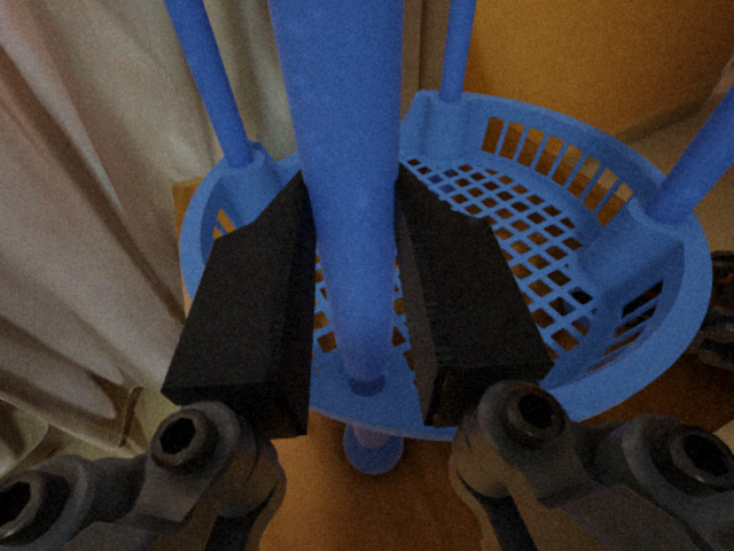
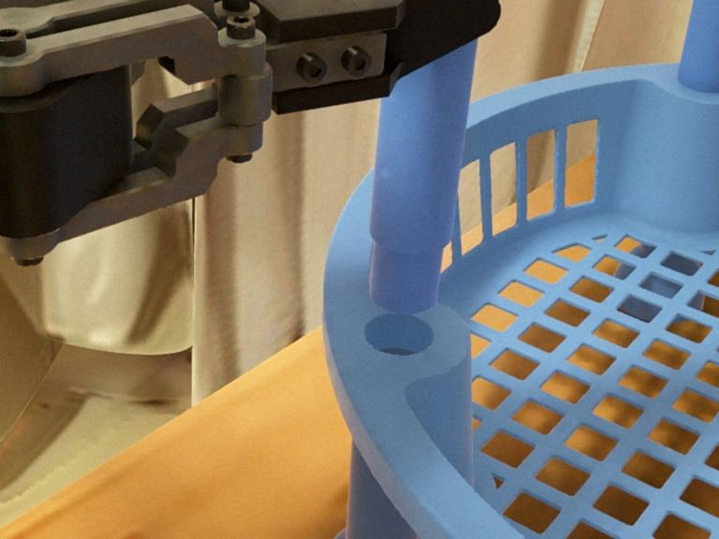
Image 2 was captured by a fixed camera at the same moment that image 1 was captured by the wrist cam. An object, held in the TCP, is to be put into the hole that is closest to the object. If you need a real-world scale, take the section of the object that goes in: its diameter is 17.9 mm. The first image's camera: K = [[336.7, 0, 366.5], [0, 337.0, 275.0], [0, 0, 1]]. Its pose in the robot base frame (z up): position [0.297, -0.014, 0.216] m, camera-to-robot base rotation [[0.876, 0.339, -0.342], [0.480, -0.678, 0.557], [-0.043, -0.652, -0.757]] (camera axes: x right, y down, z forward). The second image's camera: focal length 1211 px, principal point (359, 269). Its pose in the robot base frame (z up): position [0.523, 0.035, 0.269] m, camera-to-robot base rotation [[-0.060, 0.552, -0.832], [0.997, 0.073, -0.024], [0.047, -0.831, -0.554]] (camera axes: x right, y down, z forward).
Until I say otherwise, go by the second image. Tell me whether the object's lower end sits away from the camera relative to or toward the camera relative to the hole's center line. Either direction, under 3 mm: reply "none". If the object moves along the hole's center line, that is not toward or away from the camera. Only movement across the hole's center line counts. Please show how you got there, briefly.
The second image: lower end at (403, 297), hole at (398, 333)
The first image: lower end at (366, 362), hole at (366, 375)
Let g be the gap along the axis, d the offset away from the second image's camera, and s the offset to the right in the second image
s ≈ 0.3 mm
In the second image it looks 9.7 mm out along the axis: 0.8 g + 0.6 d = 9.7
In the first image it looks 0.3 mm across the axis (right is positive): -0.82 d + 0.58 s = 0.3
Solving: g = 12.2 mm, d = -0.2 mm
So: none
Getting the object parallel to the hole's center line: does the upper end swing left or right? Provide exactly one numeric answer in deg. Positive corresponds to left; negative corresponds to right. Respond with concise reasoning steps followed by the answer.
Lower end at (403, 297)
50 mm back along its center line: (422, 126)
If it were straight, that would be at (417, 127)
The difference has a component of 4.9 px right
At about 4.16 px/mm, that's 4.9 / 4.16 = 1.2 mm
Its upper end leans asin(1.2 / 50) = 1° that way, so its lower end points left
So: 1
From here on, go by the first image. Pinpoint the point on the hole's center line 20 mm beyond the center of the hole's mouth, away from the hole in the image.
(364, 354)
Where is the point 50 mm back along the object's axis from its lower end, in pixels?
(359, 284)
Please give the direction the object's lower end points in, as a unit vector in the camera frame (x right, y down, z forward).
[0.04, 0.67, 0.74]
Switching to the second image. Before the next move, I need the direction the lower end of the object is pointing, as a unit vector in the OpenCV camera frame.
[-0.07, 0.83, 0.55]
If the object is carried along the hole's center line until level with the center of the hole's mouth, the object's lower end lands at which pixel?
(400, 334)
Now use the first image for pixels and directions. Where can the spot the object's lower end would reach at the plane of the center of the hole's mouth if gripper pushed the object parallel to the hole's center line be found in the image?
(367, 375)
